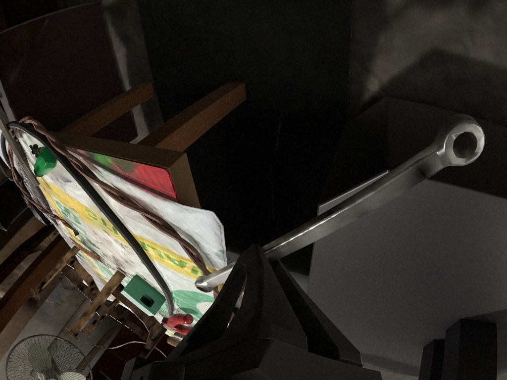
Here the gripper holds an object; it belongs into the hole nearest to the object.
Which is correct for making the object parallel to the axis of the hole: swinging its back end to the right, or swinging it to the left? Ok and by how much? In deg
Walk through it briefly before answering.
Leading end at (200, 286)
50 mm back along its center line: (237, 269)
If it were straight, that would be at (232, 276)
The difference has a component of 5.6 px to the right
At about 1.44 px/mm, that's 5.6 / 1.44 = 3.9 mm
Its back end leans asin(3.9 / 50) = 4° that way, so its leading end points to the left
=> left, 4°

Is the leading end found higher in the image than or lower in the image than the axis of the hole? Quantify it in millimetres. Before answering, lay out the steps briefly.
Leading end at (200, 286), hole at (147, 300)
Gap along the axis ≈ 201.7 mm
Pushed straight in, it lands at (147, 300)
Its miss has a component of 0.2 px toward the bottom of the picture
Scale that way ≈ 0.67 px/mm
Offset = 0.2 / 0.67 = 0.3 mm
=> lower, 0.3 mm

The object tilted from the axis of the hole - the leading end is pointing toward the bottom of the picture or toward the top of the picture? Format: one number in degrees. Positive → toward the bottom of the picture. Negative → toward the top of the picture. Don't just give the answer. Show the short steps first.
Leading end at (200, 286)
50 mm back along its center line: (237, 269)
If it were straight, that would be at (232, 276)
The difference has a component of 7.9 px toward the top of the picture
At about 1.58 px/mm, that's 7.9 / 1.58 = 5.0 mm
Its back end leans asin(5.0 / 50) = 6° that way, so its leading end points toward the bottom of the picture
=> 6

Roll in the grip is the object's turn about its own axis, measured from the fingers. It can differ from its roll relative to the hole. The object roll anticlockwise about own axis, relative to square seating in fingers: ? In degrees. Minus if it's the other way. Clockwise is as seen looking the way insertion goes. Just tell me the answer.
-5

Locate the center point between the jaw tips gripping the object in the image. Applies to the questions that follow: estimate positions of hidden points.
(257, 255)

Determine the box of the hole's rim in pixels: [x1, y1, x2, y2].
[139, 292, 155, 308]

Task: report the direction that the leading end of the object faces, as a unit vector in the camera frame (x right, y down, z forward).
[-0.61, 0.49, 0.62]
